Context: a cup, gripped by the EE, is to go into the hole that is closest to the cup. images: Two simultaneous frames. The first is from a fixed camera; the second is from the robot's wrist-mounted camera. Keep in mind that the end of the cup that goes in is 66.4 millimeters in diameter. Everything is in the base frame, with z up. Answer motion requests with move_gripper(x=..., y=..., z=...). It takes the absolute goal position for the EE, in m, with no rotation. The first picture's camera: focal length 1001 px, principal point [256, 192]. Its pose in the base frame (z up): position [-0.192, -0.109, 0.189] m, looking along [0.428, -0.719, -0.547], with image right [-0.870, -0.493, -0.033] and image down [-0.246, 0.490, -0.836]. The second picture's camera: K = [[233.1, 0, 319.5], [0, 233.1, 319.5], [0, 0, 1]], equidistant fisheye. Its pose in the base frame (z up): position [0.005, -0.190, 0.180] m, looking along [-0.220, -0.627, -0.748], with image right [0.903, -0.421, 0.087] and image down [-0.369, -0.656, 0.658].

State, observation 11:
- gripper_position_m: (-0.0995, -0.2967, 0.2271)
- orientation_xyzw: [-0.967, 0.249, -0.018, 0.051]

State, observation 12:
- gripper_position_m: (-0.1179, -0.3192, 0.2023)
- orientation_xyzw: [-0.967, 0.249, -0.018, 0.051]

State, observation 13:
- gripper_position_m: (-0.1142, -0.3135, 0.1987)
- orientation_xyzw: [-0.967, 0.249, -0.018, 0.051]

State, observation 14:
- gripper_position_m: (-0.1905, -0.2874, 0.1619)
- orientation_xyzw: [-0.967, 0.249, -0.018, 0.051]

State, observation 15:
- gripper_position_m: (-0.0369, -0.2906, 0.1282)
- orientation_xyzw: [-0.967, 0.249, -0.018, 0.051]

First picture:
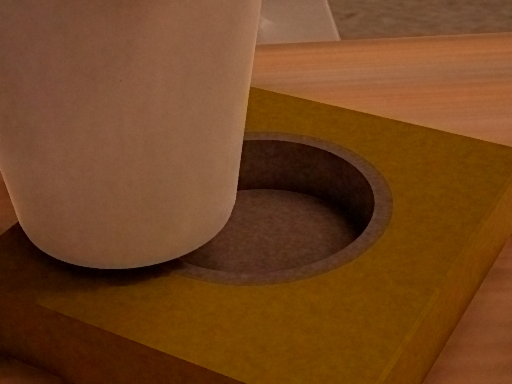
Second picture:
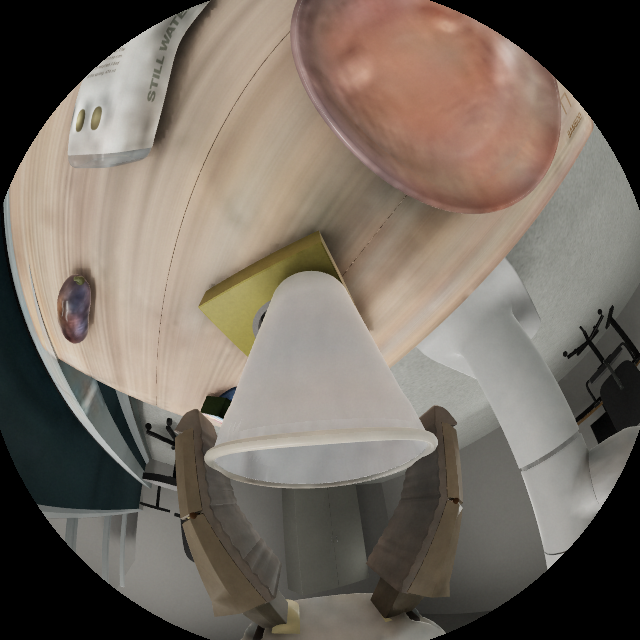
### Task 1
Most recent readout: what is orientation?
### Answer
[-0.967, 0.249, -0.018, 0.051]
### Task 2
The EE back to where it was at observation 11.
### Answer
move_gripper(x=-0.0995, y=-0.2967, z=0.2271)
